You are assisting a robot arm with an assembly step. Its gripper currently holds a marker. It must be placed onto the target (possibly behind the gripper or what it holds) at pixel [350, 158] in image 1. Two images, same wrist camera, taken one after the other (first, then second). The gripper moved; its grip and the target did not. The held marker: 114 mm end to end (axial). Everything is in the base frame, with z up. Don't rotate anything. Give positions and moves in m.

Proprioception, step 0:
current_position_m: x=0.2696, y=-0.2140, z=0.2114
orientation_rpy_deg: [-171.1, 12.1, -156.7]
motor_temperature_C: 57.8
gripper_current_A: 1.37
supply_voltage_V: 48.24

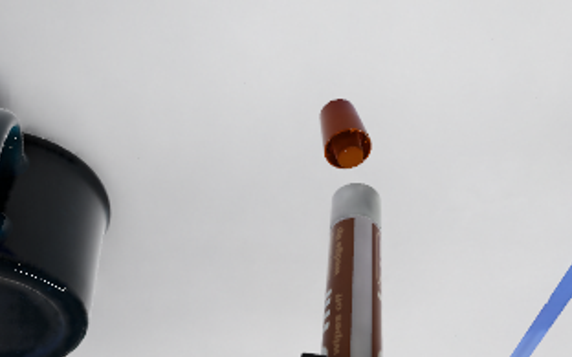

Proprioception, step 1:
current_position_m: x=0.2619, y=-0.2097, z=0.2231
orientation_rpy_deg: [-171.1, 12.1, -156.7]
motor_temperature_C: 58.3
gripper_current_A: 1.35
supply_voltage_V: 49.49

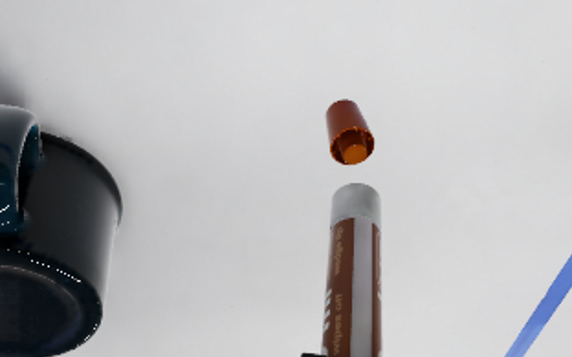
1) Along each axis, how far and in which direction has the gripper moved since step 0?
x=-0.0077, y=0.0043, z=0.0117

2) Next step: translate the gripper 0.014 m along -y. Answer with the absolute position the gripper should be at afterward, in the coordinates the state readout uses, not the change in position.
x=0.2619, y=-0.2237, z=0.2231
